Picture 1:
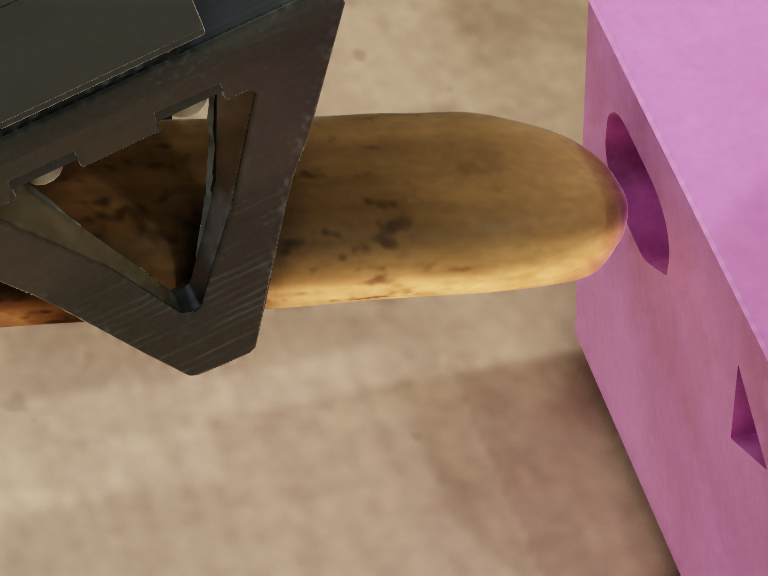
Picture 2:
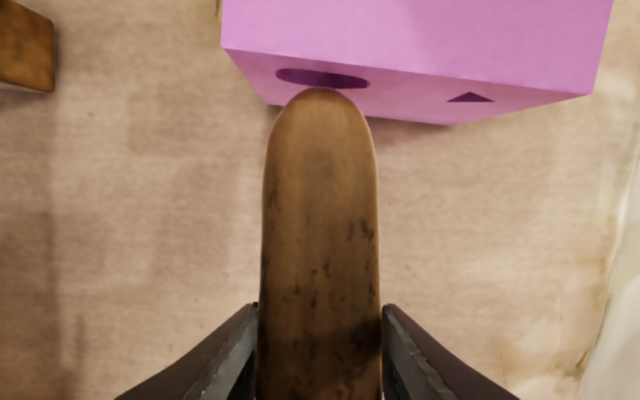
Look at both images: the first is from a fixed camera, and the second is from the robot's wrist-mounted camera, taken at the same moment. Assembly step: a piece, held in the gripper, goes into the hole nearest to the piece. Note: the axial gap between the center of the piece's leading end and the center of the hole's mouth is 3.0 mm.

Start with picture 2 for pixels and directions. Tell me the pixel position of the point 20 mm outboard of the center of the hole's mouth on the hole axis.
[316, 139]
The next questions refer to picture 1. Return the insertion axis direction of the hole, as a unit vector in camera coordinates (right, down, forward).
[0.97, -0.19, 0.17]
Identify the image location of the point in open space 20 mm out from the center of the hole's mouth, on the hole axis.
[520, 220]
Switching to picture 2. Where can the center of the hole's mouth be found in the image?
[322, 80]
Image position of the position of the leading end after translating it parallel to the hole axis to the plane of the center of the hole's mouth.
[322, 80]
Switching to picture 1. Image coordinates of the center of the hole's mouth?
[636, 197]
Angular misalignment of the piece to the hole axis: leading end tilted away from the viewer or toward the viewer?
Away
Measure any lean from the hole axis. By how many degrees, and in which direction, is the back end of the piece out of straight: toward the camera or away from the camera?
14°, toward the camera
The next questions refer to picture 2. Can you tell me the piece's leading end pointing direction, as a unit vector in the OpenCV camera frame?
[0.01, -0.99, 0.12]
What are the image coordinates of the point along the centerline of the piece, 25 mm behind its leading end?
[320, 160]
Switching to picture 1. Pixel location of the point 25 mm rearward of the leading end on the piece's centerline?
[483, 208]
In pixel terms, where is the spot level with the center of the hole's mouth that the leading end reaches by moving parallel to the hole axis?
[636, 197]
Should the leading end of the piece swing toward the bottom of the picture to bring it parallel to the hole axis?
No
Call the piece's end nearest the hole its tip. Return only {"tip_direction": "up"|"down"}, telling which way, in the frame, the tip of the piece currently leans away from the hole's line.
{"tip_direction": "down"}
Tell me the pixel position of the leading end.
[619, 201]
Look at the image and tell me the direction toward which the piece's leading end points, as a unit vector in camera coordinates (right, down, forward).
[0.91, -0.06, 0.40]
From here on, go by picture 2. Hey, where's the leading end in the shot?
[321, 89]
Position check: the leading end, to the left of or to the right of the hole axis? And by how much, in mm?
0 mm
